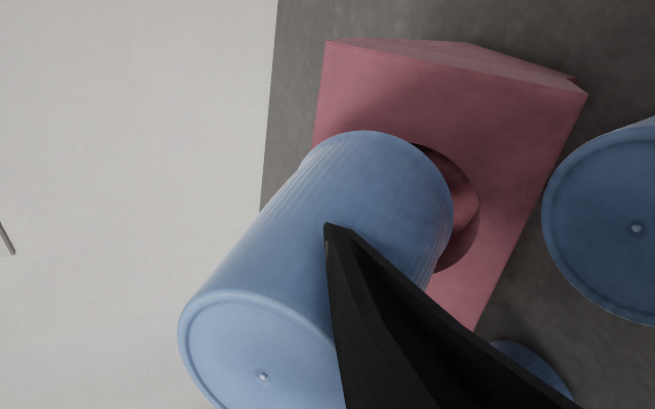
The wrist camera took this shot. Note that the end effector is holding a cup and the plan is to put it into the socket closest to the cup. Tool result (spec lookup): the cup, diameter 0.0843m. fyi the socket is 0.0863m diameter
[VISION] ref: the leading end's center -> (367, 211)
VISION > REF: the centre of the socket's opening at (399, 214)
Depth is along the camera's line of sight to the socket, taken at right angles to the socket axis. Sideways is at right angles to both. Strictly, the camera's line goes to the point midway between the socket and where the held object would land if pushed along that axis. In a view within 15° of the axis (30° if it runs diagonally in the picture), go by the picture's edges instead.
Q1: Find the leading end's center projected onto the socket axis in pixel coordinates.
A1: (389, 237)
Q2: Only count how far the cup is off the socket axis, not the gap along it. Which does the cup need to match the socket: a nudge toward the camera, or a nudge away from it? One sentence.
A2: It needs a nudge away from the camera.
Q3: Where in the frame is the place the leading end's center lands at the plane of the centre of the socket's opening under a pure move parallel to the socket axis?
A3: (380, 190)
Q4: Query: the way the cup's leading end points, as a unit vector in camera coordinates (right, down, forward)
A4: [0.35, -0.40, 0.85]
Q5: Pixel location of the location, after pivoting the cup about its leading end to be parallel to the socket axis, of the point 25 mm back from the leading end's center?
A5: (352, 234)
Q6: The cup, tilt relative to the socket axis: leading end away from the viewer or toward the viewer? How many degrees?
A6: 1° away
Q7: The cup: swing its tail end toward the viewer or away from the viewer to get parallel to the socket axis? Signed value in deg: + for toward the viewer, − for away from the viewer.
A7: -1
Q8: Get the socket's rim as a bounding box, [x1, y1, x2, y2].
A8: [330, 141, 479, 276]
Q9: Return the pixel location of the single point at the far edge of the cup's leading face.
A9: (338, 268)
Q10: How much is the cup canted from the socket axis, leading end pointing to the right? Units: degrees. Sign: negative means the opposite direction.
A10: 0
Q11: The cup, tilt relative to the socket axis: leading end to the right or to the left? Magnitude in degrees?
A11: 0°
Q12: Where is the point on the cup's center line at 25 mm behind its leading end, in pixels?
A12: (353, 234)
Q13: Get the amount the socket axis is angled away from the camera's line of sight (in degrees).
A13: 28
